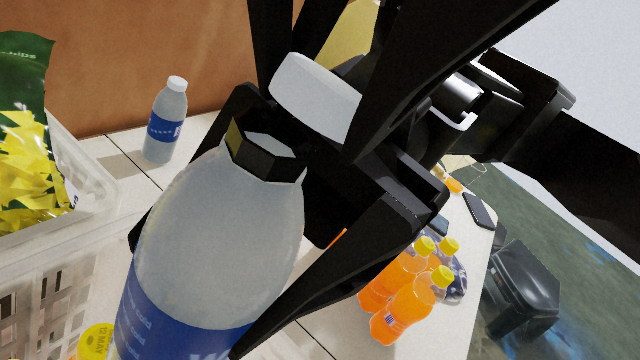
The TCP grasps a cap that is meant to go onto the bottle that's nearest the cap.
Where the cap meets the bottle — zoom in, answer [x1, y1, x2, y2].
[190, 50, 420, 280]
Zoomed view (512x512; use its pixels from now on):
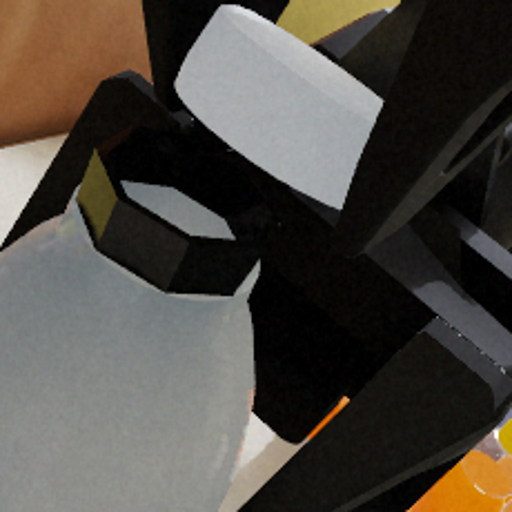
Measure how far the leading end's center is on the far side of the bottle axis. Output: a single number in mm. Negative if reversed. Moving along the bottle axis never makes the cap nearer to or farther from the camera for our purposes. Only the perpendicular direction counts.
+8
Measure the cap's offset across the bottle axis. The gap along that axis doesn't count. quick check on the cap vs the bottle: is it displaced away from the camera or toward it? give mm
away from the camera, 8 mm
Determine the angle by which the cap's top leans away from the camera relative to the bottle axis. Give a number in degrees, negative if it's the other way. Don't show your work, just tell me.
+13
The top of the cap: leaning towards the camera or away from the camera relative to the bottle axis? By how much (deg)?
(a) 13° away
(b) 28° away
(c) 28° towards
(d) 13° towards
a
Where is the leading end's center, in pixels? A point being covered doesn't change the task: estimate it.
(273, 144)
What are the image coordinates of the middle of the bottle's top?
(193, 184)
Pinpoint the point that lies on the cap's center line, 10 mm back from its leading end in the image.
(316, 79)
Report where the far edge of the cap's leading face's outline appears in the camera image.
(278, 123)
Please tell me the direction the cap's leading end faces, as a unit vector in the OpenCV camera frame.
[-0.55, 0.77, 0.33]
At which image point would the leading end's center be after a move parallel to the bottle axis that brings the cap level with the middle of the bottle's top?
(252, 181)
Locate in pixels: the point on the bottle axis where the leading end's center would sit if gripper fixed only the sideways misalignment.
(213, 144)
